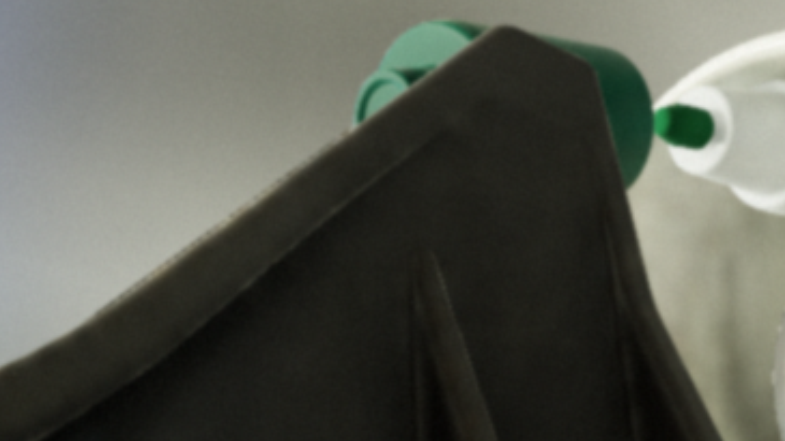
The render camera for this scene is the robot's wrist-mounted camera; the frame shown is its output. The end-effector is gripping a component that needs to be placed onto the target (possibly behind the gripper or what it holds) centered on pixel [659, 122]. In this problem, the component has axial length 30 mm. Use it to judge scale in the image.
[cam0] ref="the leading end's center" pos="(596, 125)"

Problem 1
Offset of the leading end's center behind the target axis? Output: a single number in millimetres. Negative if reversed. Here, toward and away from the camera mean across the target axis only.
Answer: -6
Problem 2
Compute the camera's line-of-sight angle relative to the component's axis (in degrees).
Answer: 41.9°
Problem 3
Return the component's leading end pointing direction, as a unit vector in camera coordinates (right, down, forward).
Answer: [0.66, 0.04, 0.75]
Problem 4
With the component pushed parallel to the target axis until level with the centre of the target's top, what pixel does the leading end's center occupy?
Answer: (700, 131)
